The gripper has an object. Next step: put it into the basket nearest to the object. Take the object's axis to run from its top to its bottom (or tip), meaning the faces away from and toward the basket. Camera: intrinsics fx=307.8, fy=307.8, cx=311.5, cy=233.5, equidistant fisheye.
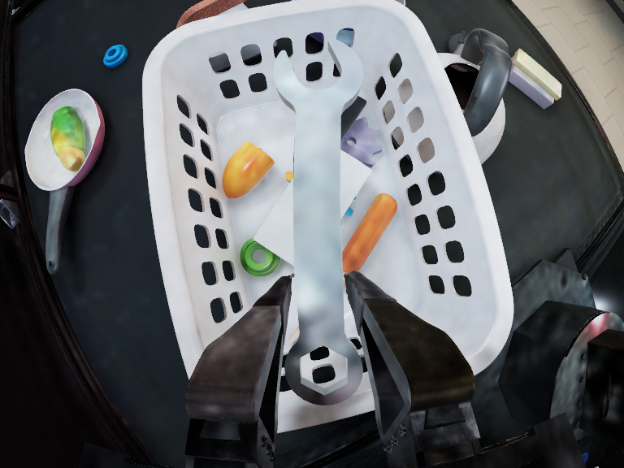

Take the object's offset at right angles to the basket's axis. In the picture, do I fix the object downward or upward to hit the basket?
Fix it upward in the picture.
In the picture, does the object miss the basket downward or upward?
It misses downward in the picture.
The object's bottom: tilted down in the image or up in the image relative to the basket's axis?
up
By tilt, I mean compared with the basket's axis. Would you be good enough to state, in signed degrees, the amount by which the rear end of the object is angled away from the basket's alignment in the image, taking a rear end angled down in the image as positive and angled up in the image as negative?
+4°
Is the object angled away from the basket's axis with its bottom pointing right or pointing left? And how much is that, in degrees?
4° right
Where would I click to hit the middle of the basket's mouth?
[322, 175]
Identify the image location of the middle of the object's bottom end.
[326, 214]
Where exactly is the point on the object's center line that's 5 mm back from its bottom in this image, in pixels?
[326, 214]
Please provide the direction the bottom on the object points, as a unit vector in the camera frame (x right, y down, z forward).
[0.03, 0.02, 1.00]
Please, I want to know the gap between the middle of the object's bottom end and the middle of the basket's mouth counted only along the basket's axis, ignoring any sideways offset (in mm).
19.0
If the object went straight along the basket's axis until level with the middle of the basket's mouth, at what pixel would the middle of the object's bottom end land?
[323, 220]
